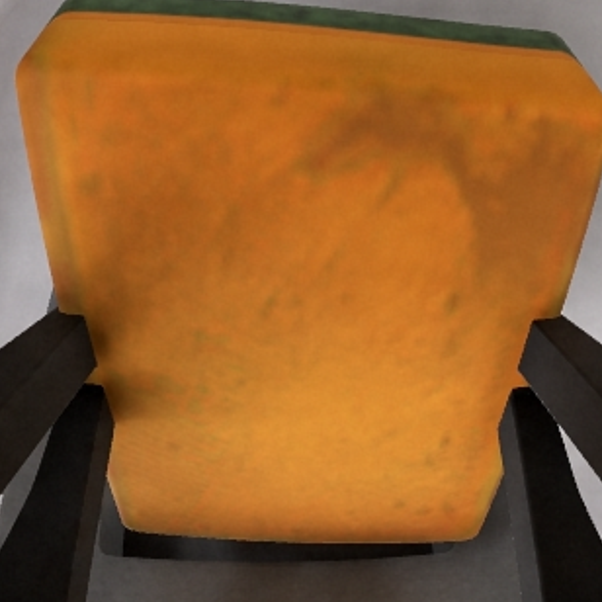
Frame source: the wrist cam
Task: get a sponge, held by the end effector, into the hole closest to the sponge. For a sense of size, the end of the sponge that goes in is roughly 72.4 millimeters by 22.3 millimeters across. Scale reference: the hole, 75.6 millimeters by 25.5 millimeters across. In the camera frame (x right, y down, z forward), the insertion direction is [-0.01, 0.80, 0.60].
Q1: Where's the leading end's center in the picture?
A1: (301, 501)
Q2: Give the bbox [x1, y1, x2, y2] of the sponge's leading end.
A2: [126, 450, 472, 543]
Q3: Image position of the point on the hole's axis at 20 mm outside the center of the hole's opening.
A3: (273, 468)
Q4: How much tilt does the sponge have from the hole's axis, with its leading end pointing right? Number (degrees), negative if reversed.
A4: -1.3
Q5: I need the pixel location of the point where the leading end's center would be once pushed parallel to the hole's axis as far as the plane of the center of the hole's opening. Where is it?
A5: (300, 510)
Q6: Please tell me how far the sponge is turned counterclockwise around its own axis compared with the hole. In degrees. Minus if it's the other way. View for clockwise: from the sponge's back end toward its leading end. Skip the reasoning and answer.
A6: -2.4
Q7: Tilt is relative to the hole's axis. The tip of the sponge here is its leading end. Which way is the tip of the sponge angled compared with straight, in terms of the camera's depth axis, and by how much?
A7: Toward the camera, 6.1°
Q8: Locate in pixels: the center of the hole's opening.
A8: (275, 508)
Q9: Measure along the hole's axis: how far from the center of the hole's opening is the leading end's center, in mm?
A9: 5.0 mm
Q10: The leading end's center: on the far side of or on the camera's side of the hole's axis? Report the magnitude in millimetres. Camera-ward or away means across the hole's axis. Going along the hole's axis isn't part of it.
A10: 0.6 mm to the camera's side
